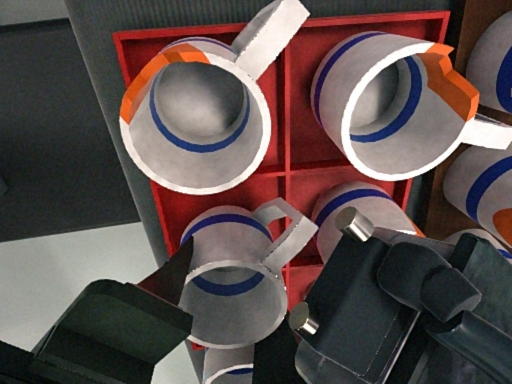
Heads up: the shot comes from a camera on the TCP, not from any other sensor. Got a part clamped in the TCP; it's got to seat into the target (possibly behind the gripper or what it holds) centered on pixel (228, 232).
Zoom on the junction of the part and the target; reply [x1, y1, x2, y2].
[100, 130, 320, 350]
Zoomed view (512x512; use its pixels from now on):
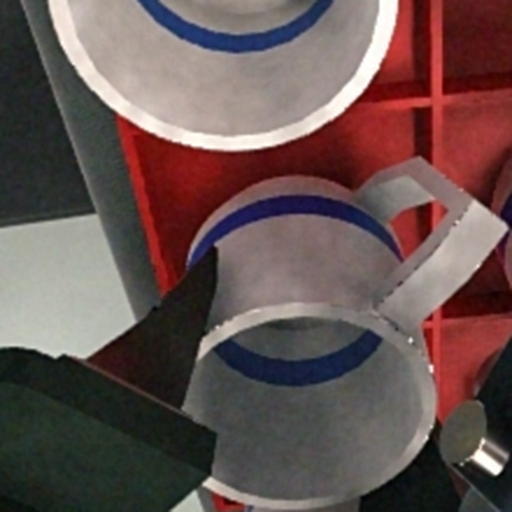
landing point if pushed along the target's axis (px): (295, 240)
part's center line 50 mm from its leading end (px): (300, 386)
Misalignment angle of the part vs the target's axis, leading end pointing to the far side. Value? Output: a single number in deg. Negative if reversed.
5
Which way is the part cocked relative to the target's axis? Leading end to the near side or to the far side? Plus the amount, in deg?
far side, 5°
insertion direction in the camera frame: [-0.11, -0.51, 0.85]
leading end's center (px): (296, 253)
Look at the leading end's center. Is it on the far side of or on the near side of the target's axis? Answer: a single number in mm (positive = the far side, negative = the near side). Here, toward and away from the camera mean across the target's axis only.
0.8
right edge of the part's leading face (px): (385, 247)
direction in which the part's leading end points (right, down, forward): [-0.10, -0.43, 0.90]
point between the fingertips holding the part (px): (297, 325)
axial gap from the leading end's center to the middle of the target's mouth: 5.4 mm
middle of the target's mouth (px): (298, 238)
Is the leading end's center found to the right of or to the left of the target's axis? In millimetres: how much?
left, 0.8 mm
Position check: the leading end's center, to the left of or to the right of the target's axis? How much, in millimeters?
left, 0.8 mm
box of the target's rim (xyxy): [131, 105, 432, 351]
